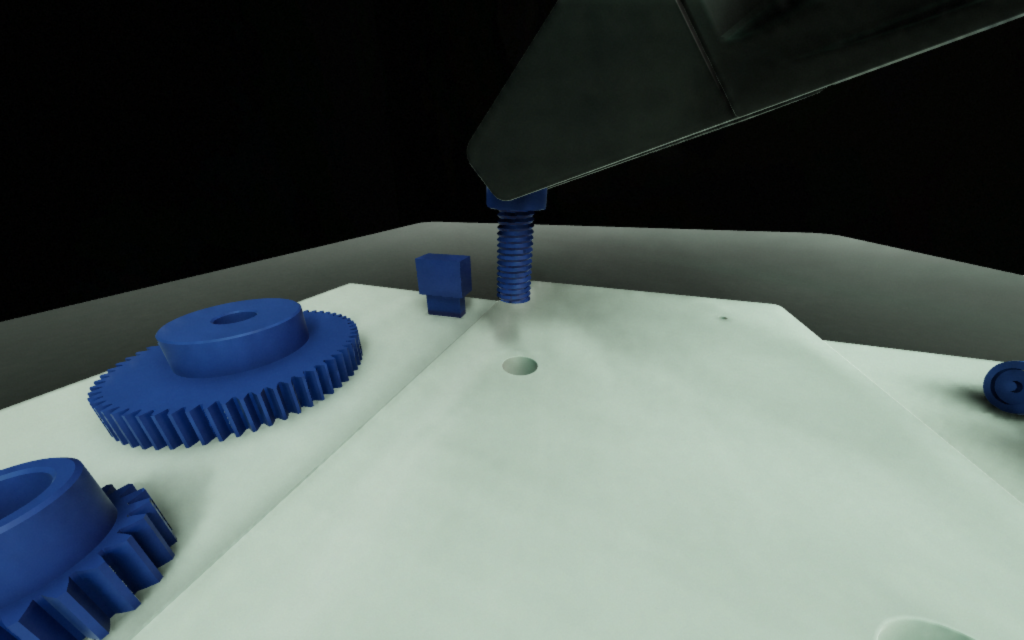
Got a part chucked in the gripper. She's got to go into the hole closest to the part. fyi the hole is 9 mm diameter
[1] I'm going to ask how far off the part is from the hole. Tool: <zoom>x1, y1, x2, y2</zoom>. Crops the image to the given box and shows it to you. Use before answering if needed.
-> <zoom>400, 170, 640, 410</zoom>
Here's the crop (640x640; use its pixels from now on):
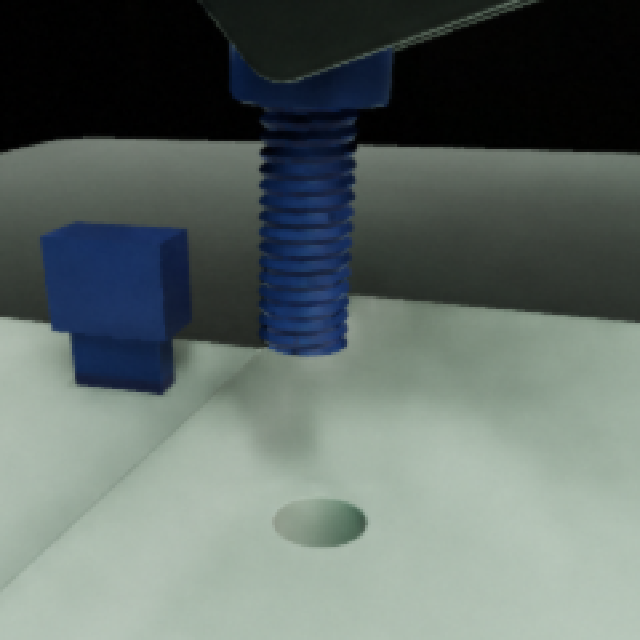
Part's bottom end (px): (302, 340)
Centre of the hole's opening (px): (319, 519)
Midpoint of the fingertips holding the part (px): (237, 45)
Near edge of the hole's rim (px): (320, 546)
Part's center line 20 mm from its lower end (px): (310, 100)
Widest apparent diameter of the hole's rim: 92 px
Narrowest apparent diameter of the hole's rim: 49 px
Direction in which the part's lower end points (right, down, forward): [-0.03, 0.91, 0.41]
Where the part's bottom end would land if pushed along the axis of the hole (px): (301, 522)
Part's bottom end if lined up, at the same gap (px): (321, 339)
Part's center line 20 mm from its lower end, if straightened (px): (302, 100)
